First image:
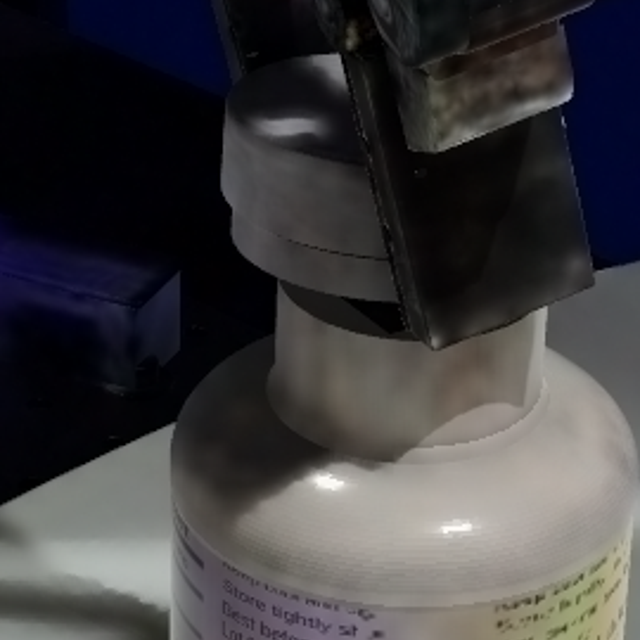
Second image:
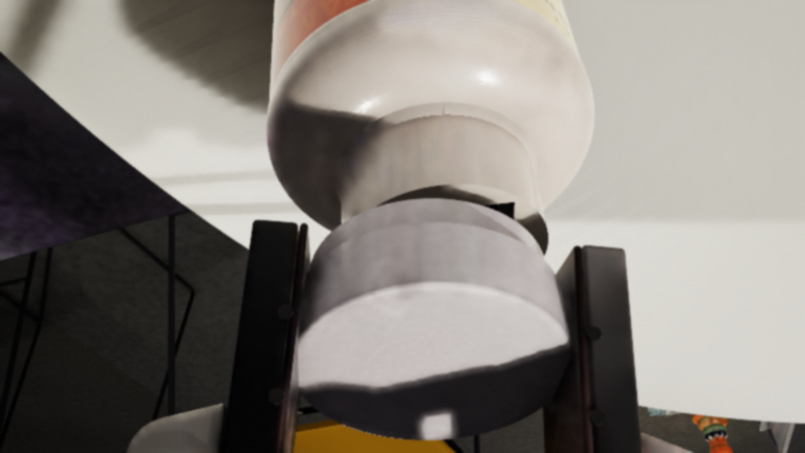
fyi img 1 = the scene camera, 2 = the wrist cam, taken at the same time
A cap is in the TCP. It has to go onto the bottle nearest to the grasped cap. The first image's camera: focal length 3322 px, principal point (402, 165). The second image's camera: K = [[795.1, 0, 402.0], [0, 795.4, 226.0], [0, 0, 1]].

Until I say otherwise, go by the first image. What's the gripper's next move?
Swing the cap's back end 5° to the near side, pivoting on its leading end. Move the cap 3.5 mm right and 1.6 mm to the near side. Then push it straight on.
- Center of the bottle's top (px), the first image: (413, 274)
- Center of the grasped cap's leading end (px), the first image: (385, 239)
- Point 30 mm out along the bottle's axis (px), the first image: (424, 41)
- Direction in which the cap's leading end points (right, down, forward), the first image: [-0.07, 0.93, 0.37]
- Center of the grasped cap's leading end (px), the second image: (427, 281)
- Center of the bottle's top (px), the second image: (445, 253)
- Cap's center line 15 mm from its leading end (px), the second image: (430, 364)
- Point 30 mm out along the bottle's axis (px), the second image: (469, 435)
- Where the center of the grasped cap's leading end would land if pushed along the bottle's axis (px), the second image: (425, 262)
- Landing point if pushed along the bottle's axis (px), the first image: (384, 266)
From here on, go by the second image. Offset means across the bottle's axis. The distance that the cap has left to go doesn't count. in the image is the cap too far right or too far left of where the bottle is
too far left
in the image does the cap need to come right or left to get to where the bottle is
right
